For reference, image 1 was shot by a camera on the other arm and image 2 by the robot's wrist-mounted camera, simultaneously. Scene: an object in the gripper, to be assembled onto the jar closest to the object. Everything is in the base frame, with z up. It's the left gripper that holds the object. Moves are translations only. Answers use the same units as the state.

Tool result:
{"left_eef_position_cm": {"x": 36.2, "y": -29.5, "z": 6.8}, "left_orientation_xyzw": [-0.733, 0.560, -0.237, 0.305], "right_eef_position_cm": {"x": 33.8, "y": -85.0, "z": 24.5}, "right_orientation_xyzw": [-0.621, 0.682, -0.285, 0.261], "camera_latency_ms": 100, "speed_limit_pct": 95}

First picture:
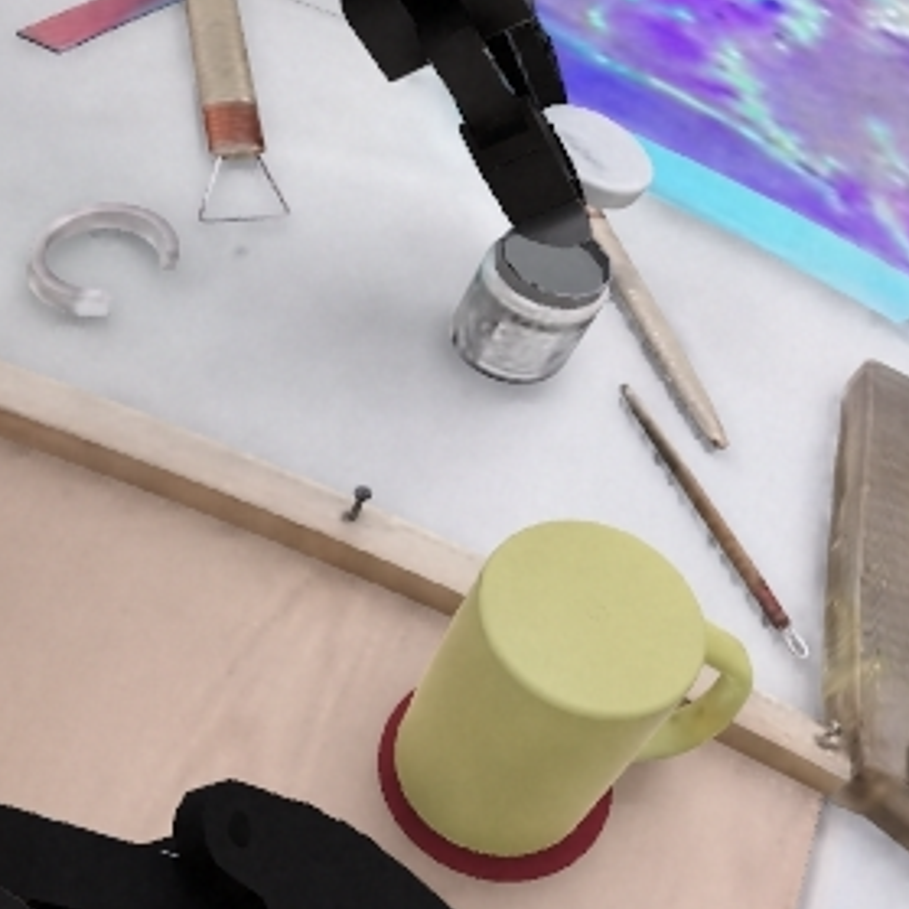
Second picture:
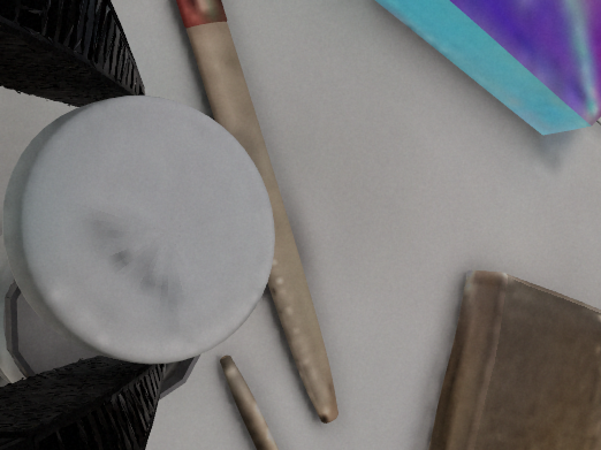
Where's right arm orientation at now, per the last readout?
[-0.621, 0.682, -0.285, 0.261]
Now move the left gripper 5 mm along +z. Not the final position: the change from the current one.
{"x": 0.0, "y": 0.0, "z": 0.5}
